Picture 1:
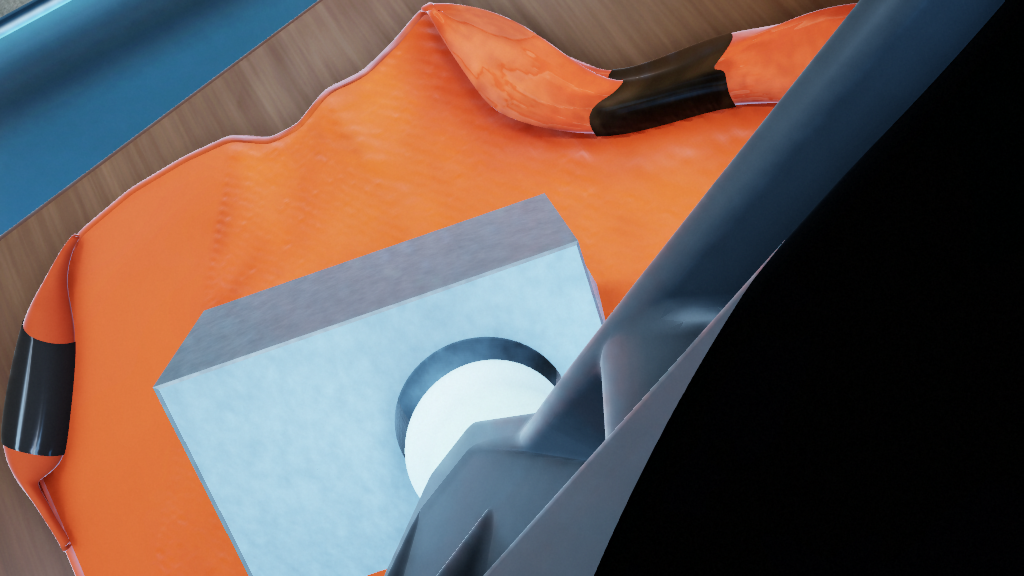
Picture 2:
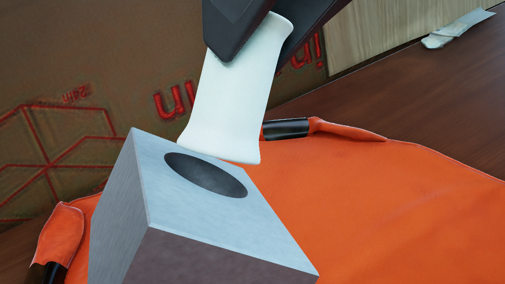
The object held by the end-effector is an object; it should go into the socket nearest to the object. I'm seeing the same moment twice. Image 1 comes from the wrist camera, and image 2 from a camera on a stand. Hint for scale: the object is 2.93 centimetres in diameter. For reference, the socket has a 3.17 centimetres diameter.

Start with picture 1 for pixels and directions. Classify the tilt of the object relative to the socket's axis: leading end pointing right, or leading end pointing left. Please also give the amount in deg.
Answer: Left, 11°
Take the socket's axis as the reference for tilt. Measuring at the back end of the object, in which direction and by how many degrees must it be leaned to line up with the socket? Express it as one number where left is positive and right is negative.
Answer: +11°
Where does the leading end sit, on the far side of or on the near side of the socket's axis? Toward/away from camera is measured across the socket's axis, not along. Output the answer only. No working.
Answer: Far side
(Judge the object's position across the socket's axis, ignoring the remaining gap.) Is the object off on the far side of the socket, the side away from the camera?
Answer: Yes
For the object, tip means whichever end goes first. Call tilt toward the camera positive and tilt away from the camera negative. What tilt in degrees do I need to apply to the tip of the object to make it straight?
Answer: +10°
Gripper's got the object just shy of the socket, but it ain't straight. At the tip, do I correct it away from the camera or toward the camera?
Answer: Toward
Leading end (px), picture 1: (489, 443)
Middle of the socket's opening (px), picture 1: (484, 419)
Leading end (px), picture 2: (217, 155)
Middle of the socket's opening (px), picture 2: (206, 174)
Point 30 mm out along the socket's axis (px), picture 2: (244, 96)
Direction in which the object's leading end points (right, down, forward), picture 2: [-0.24, 0.97, 0.03]
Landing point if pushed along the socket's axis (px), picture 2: (208, 174)
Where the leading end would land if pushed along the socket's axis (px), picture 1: (485, 423)
